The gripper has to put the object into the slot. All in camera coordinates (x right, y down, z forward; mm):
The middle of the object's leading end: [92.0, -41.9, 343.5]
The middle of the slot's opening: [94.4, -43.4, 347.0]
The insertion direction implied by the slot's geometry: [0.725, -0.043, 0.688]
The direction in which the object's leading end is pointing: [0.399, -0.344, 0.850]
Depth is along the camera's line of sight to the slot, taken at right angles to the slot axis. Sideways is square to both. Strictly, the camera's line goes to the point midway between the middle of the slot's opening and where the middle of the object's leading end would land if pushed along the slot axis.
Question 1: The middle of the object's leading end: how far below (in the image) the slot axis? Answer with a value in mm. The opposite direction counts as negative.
1.2
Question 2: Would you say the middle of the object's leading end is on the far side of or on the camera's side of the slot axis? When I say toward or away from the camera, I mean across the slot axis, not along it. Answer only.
Camera's side
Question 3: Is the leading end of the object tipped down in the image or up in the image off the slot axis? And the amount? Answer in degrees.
Up, 14 degrees
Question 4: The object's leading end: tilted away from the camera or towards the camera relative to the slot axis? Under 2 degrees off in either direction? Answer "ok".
Away
